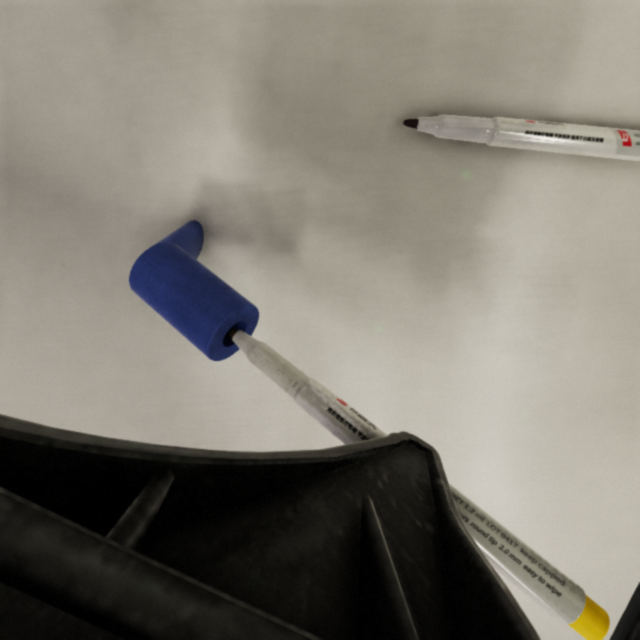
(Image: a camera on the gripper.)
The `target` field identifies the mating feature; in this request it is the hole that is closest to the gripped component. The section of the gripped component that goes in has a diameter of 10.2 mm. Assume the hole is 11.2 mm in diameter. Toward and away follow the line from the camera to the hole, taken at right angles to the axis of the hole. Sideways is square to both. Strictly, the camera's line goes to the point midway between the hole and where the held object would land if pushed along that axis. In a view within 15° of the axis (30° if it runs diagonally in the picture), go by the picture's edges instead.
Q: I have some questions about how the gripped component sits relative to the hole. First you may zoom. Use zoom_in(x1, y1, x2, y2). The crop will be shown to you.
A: zoom_in(180, 310, 310, 440)
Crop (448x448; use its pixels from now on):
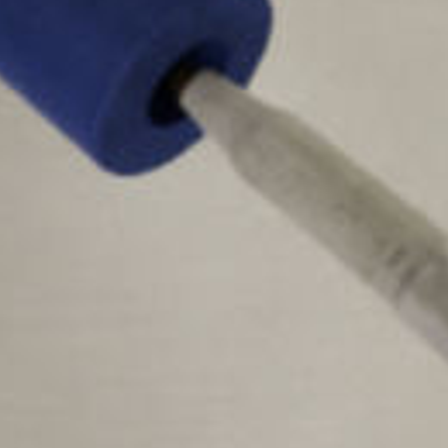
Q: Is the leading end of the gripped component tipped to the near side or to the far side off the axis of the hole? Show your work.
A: Leading end at (176, 72)
30 mm back along its center line: (413, 263)
If it were straight, that would be at (406, 263)
The difference has a component of 7.0 px to the far side
At about 2.69 px/mm, that's 7.0 / 2.69 = 2.6 mm
Its rear end leans asin(2.6 / 30) = 5° that way, so its leading end points to the near side
Answer: near side
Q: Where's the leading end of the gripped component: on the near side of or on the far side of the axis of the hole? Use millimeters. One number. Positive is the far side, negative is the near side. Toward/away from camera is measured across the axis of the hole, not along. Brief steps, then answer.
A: Leading end at (176, 72), hole at (189, 82)
Gap along the axis ≈ 1.0 mm
Pushed straight in, it lands at (170, 66)
Its miss has a component of 25.3 px to the near side
Scale that way ≈ 4.52 px/mm
Offset = 25.3 / 4.52 = 5.6 mm
Answer: -5.6
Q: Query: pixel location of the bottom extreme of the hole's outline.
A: (152, 125)
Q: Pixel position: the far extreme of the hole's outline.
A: (208, 97)
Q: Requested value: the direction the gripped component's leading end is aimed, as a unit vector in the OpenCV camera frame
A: [-0.78, -0.58, 0.22]
